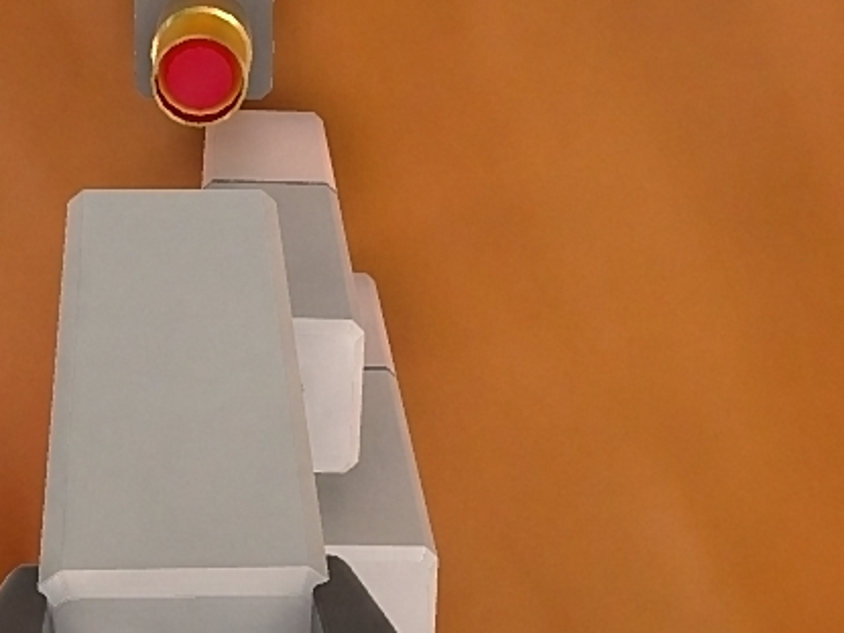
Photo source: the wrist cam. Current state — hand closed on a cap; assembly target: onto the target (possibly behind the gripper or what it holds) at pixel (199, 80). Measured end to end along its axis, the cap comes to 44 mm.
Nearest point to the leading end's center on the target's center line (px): (189, 201)
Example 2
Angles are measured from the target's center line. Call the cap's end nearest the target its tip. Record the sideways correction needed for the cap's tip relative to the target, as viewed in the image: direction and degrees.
Right, 5°
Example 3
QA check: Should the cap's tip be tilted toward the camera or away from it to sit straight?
The tip should be tilted 16° away from the camera.
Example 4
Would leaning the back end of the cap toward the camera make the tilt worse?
No
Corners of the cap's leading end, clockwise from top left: (67, 189), (277, 189), (265, 341), (70, 342)
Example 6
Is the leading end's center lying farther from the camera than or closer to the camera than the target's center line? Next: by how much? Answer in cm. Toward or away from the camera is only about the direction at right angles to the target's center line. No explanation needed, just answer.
0.78 cm farther
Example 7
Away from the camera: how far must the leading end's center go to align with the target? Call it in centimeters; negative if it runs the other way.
-0.78
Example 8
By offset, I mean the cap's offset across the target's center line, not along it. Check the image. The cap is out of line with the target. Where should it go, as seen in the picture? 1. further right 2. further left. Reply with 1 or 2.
1
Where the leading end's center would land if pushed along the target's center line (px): (185, 134)
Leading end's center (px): (170, 268)
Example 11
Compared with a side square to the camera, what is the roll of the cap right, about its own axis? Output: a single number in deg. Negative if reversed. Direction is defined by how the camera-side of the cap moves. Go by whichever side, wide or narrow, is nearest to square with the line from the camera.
3
